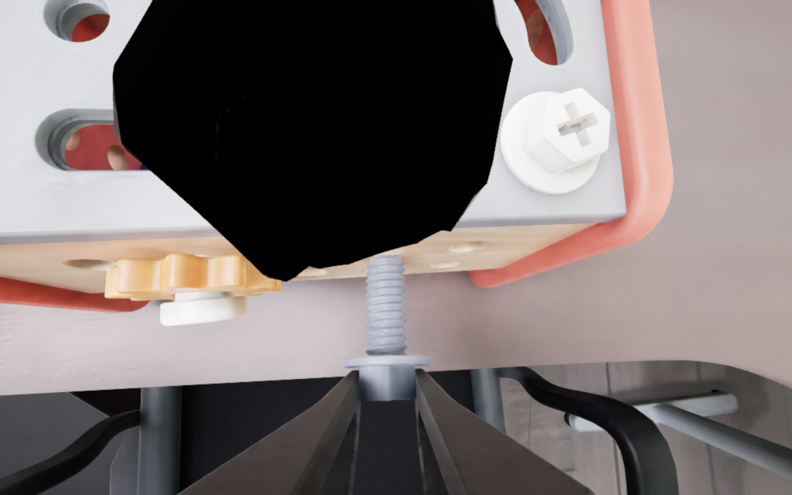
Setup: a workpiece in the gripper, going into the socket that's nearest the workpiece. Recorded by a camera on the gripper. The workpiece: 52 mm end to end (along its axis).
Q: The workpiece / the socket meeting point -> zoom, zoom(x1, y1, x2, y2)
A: zoom(290, 210, 510, 430)
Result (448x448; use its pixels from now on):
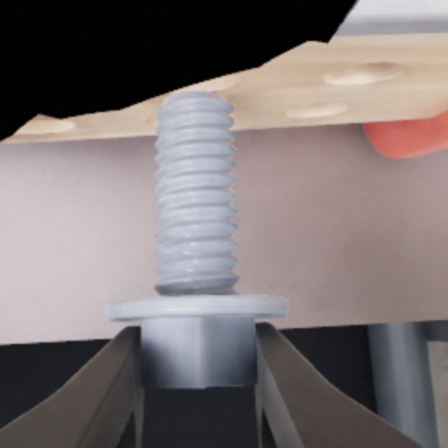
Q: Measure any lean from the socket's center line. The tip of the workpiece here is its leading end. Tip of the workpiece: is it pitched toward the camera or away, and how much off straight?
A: Away, 7°
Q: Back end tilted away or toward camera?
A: toward
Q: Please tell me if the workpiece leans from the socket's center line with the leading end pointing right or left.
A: right
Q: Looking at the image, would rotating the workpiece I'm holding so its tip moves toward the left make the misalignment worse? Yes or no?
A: No
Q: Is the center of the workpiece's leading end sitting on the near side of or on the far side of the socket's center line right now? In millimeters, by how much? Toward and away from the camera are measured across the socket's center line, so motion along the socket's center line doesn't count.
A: far side, 3.9 mm
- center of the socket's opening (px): [196, 83]
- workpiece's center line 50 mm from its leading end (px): [201, 370]
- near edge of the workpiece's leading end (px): [196, 88]
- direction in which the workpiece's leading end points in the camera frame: [-0.03, -0.92, 0.38]
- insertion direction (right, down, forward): [-0.09, -0.96, 0.26]
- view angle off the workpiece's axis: 70°
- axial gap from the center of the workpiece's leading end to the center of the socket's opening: 2.8 mm
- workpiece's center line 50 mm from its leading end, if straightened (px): [218, 365]
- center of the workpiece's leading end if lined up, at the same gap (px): [197, 97]
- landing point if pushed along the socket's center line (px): [196, 88]
